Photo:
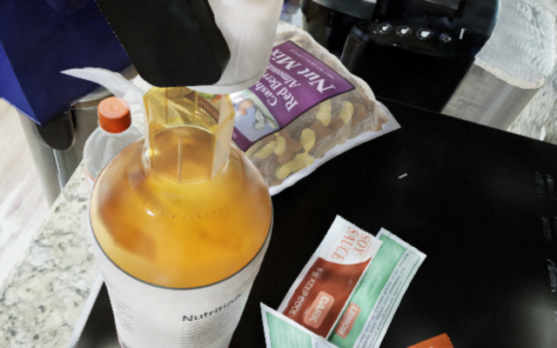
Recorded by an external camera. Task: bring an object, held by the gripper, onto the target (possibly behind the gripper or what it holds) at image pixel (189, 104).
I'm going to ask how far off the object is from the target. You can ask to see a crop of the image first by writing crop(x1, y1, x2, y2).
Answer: crop(140, 0, 390, 250)
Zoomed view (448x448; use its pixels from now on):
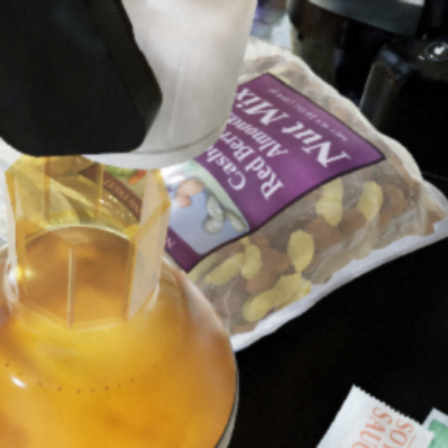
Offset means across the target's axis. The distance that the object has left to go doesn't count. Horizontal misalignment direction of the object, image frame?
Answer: right
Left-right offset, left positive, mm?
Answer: -5 mm
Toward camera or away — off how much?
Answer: 7 mm away from the camera.
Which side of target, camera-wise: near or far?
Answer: Far.
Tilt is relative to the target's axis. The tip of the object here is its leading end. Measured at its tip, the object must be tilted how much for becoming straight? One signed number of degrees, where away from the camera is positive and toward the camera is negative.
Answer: -3°
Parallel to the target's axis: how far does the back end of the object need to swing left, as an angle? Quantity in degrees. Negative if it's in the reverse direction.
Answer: 1
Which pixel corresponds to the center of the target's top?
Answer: (88, 187)
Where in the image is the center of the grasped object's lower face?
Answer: (130, 90)
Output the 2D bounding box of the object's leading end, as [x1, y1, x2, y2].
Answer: [25, 19, 230, 169]
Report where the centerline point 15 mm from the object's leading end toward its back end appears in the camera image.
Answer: (141, 8)
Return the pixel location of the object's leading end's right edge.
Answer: (233, 103)
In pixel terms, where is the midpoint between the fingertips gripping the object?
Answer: (147, 66)
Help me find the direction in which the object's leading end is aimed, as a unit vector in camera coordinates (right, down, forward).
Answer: [-0.20, 0.54, 0.82]
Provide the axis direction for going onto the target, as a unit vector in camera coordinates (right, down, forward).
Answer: [-0.17, 0.58, 0.80]
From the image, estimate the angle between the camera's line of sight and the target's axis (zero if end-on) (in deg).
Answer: 43°
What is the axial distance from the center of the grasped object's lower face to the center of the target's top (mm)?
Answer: 14 mm
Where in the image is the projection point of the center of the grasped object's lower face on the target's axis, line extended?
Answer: (92, 121)
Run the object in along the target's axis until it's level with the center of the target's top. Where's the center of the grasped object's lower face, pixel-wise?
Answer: (124, 156)
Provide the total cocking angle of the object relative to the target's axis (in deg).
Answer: 3°
